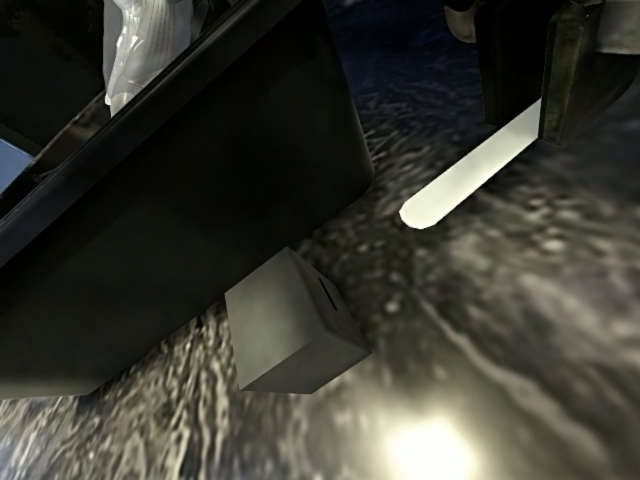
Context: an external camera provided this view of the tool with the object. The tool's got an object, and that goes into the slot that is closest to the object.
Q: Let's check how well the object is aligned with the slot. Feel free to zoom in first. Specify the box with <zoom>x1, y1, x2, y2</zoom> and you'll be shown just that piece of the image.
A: <zoom>260, 20, 610, 370</zoom>
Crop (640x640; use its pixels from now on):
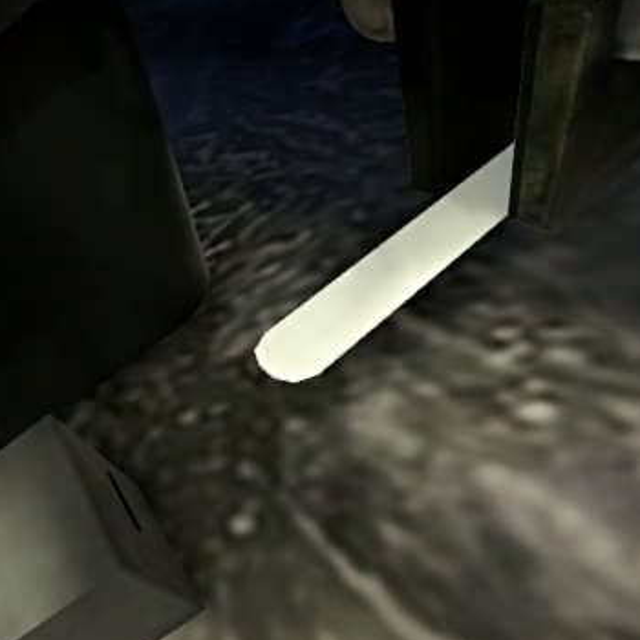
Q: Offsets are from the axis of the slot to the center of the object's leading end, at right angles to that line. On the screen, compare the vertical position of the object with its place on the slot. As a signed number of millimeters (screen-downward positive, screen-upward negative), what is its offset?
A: -3 mm
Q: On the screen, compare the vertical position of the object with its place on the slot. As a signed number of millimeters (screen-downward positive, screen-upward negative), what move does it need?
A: +3 mm
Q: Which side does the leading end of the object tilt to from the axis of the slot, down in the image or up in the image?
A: down
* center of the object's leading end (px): (267, 372)
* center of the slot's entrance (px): (122, 499)
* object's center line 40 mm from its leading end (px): (453, 216)
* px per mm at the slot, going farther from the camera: 1.2
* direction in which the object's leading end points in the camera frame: [-0.76, 0.65, 0.03]
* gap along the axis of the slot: 33 mm
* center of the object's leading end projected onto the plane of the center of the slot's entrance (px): (112, 484)
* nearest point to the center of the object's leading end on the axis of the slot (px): (279, 387)
